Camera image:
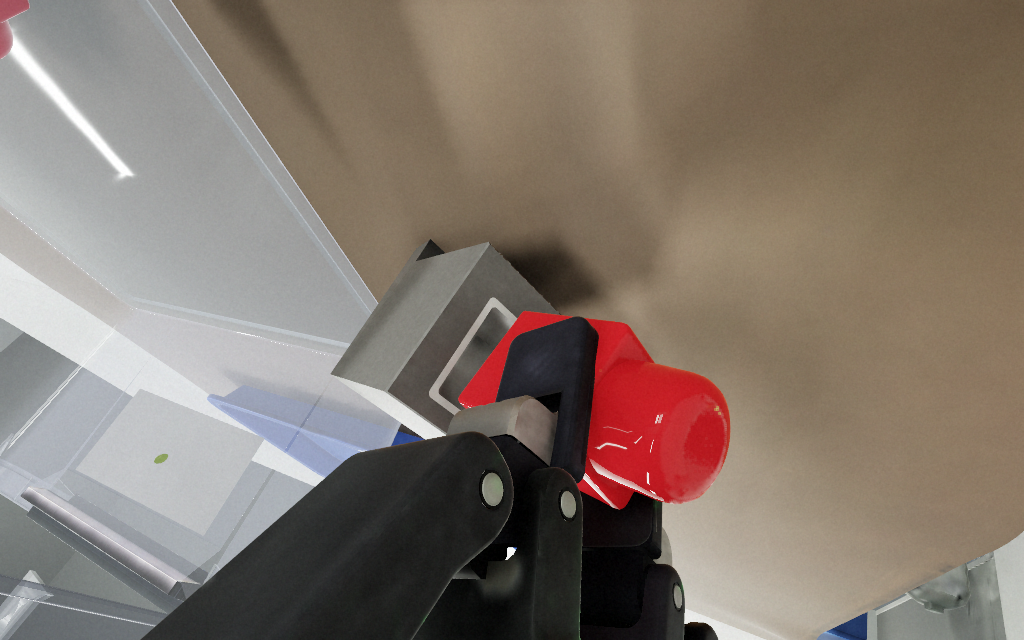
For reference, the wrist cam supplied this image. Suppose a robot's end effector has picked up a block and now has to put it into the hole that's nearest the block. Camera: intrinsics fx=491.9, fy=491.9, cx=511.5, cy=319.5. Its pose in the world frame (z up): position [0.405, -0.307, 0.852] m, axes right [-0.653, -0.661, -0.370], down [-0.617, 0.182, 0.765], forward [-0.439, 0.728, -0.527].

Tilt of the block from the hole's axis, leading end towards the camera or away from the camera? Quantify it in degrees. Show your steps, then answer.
Leading end at [523, 386]
50 mm back along its center line: [673, 435]
If it were straight, that would be at [668, 412]
The difference has a component of 9.6 px away from the camera
At about 3.13 px/mm, that's 9.6 / 3.13 = 3.1 mm
Its back end leans asin(3.1 / 50) = 4° that way, so its leading end points towards the camera
Answer: towards, 4 deg

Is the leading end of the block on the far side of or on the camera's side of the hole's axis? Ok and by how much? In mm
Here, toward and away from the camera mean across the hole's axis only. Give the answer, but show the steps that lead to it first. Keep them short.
Leading end at [523, 386], hole at [501, 377]
Gap along the axis ≈ 17.7 mm
Pushed straight in, it lands at [491, 381]
Its miss has a component of 9.8 px towards the camera
Scale that way ≈ 2.63 px/mm
Offset = 9.8 / 2.63 = 3.7 mm
Answer: camera's side, 3.7 mm

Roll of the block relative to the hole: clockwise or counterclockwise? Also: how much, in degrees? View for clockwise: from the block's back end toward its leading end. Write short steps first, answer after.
Across its leading end, its midline runs from [491, 432] to [553, 344]
Matched to the hole, that would run from [493, 434] to [552, 342]
So it's rolled about 4° clockwise
Answer: clockwise, 4 deg

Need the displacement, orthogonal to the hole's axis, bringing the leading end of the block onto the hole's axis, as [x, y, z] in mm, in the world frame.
[-2.5, -0.7, -3.2]

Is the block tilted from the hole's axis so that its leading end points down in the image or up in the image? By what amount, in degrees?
up, 5 deg

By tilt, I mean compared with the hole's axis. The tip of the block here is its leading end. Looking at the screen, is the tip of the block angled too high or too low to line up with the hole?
Too high

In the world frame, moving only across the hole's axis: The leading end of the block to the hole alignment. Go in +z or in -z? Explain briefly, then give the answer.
Move down in the image ≈ -1.8 mm, along [-0.44, 0.20, 0.87]
Move away from the camera ≈ 3.7 mm, along [-0.90, -0.10, -0.43]
z: -1.8 × 0.87 + 3.7 × -0.43 = -3.2 mm
Answer: -z

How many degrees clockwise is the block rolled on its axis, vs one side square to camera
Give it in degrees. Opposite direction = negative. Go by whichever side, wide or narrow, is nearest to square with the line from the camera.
23

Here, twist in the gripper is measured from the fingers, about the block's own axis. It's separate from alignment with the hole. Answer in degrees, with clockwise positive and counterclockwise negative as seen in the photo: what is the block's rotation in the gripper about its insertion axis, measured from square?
+2°

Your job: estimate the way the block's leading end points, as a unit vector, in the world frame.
[0.09, 0.96, -0.27]

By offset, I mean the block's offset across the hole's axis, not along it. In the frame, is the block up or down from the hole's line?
It's down from the line in the frame.

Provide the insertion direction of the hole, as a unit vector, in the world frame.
[0.00, 0.98, -0.22]

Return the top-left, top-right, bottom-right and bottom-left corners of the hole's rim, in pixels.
[493, 305], [557, 364], [509, 447], [436, 392]

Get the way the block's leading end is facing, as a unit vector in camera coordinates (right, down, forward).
[-0.60, -0.09, 0.80]

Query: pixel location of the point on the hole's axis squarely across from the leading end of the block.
[535, 382]
